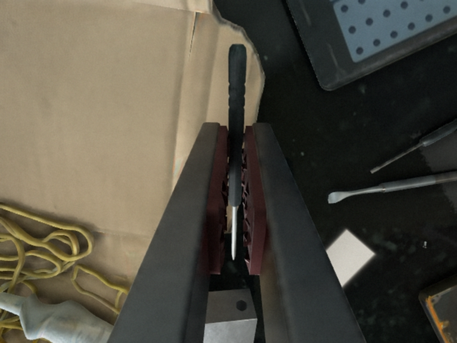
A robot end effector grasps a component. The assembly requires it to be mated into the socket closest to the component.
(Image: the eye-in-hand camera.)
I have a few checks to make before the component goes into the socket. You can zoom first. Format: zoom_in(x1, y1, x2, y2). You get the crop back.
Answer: zoom_in(150, 183, 310, 343)
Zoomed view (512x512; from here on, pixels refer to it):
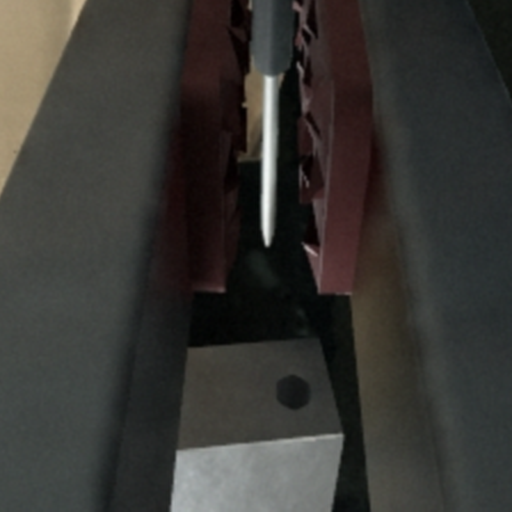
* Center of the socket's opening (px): (293, 392)
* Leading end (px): (268, 243)
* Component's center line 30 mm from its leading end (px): (270, 80)
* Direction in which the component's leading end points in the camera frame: [0.00, 0.84, 0.54]
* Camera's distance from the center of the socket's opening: 12.6 cm
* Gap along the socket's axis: 24.8 mm
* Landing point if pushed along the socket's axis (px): (257, 364)
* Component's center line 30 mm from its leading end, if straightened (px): (284, 59)
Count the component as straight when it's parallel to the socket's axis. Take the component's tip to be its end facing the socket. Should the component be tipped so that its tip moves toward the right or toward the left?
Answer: Its tip should move toward the left.
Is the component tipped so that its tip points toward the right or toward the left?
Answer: Its tip points toward the right.
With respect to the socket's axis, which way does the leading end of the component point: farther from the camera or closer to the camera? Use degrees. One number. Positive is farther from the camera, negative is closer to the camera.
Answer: 9
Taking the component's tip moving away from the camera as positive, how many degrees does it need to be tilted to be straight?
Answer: -9°
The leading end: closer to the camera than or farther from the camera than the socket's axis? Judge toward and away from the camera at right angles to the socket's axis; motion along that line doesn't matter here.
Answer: Farther
